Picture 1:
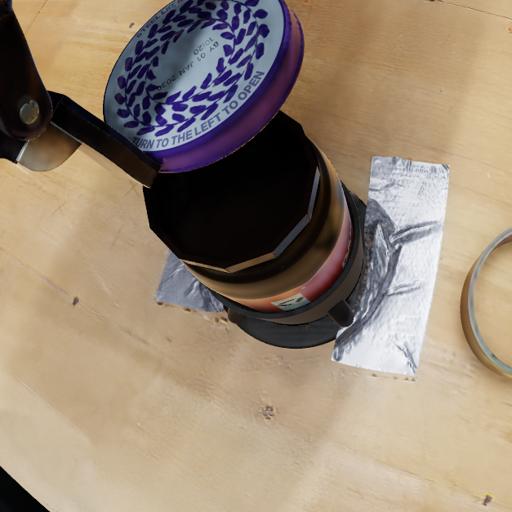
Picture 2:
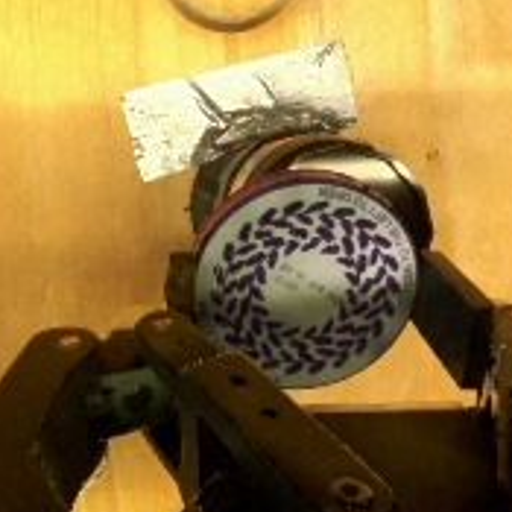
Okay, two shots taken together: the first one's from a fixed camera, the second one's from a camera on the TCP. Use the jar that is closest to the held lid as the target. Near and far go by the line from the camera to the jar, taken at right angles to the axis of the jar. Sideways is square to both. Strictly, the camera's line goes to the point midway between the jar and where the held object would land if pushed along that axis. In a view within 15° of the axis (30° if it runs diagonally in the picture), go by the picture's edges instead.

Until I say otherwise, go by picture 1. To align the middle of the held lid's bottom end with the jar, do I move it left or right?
left
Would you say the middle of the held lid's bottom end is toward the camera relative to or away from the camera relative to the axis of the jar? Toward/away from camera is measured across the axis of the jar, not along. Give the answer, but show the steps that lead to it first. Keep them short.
Picture 1: leading end at (202, 74), jar at (224, 176)
Picture 2: leading end at (300, 278), jar at (346, 233)
Let g be the gap along the axis, d the offset away from picture 1's camera, and s the offset to the right in picture 1
s ≈ 13.3 mm
In picture 1 it looks 27.8 mm out along the axis: 0.49 g + 0.87 d - 0.08 s = 27.8
In picture 2 it looks 17.6 mm across the axis (down is positive): 1.0 d - 0.08 s = 17.6
Solving: g = 25.8 mm, d = 18.7 mm
=> away
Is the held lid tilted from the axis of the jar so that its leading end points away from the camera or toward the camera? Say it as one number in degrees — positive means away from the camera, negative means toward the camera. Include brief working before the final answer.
If it were straight, the held lid would be seen about 41° from end-on
It's seen about 52° from end-on
Its rear end leans 52 - 41 = 11° away from the camera, so its leading end points toward the camera
=> -11
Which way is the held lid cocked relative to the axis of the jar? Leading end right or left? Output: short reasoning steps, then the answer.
Leading end at (202, 74)
10 mm back along its center line: (184, 55)
If it were straight, that would be at (190, 55)
The difference has a component of 4.2 px left
At about 3.47 px/mm, that's 4.2 / 3.47 = 1.2 mm
Its rear end leans asin(1.2 / 10) = 7° that way, so its leading end points right
=> right
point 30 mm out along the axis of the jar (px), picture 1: (189, 135)
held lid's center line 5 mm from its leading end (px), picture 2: (303, 285)
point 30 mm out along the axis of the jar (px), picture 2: (374, 246)
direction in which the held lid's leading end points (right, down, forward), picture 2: [-0.07, -0.33, 0.94]
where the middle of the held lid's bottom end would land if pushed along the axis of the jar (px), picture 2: (286, 263)
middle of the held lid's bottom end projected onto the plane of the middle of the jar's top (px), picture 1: (229, 115)
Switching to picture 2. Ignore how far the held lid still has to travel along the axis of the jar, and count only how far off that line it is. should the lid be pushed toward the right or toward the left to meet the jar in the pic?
toward the right
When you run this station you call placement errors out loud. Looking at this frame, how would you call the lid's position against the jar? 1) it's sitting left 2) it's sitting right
1
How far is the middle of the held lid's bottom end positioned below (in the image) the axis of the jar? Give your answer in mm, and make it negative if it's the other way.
10.1
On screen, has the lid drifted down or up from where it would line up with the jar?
Down
